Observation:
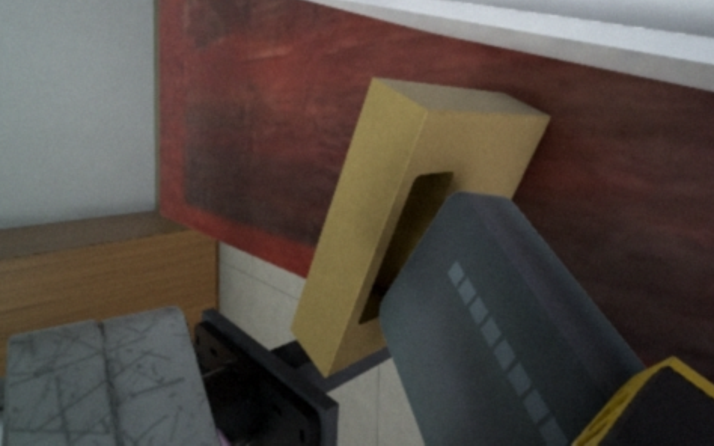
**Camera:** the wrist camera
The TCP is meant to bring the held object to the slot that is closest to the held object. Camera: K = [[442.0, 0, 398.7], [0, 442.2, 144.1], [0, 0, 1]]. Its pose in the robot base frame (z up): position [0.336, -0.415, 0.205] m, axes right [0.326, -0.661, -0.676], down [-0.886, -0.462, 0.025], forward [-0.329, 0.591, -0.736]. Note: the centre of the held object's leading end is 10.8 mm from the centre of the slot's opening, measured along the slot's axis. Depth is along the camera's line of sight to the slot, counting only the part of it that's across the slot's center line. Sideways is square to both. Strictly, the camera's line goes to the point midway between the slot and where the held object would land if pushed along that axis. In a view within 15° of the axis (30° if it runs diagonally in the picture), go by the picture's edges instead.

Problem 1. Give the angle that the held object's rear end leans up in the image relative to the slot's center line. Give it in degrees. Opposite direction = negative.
-18
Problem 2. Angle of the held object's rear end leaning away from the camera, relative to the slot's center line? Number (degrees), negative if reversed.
-9
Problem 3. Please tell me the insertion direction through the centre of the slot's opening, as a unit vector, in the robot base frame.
[0.00, 1.00, 0.00]
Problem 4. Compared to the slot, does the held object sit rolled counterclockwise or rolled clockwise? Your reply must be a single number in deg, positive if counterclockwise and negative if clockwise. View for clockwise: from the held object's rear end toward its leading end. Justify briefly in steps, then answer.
Across its leading end, its midline runs from x=399, y=303 to x=474, y=191
Matched to the slot, that would run from x=400, y=303 to x=473, y=191
So it's rolled about 1° clockwise
So: -1
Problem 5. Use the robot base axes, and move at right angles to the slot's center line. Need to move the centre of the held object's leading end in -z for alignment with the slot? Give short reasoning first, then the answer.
Move down in the image ≈ 6.8 mm, along [-0.82, 0.00, 0.57]
Move away from the camera ≈ 1.6 mm, along [-0.57, 0.00, -0.82]
z: 6.8 × 0.57 + 1.6 × -0.82 = 2.6 mm
So: no
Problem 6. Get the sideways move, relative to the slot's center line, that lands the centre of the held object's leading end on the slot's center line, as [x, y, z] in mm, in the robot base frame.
[-6.4, 0.0, 2.5]
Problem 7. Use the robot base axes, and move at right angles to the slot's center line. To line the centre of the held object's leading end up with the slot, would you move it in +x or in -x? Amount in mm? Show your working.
Move down in the image ≈ 6.8 mm, along [-0.82, 0.00, 0.57]
Move away from the camera ≈ 1.6 mm, along [-0.57, 0.00, -0.82]
x: 6.8 × -0.82 + 1.6 × -0.57 = -6.5 mm
So: -x, 6.5 mm
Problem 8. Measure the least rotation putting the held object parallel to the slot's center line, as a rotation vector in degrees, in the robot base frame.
[18, 0, 10]
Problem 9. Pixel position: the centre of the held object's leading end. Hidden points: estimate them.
x=434, y=251
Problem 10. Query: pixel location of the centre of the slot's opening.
x=405, y=249
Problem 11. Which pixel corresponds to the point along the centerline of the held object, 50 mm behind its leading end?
x=503, y=378
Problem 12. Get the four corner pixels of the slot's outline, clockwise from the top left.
x=415, y=175, x=455, y=170, x=396, y=308, x=356, y=326
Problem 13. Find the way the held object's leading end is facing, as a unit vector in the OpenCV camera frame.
[-0.36, -0.59, 0.72]
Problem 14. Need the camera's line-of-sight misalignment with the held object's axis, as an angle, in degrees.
58 degrees
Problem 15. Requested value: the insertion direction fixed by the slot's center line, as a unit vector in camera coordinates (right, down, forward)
[-0.66, -0.46, 0.59]
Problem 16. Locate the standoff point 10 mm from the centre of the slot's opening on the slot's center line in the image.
x=422, y=265
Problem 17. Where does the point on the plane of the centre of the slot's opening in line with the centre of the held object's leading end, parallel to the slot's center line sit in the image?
x=414, y=235
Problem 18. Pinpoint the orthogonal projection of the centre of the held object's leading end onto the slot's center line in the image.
x=424, y=266
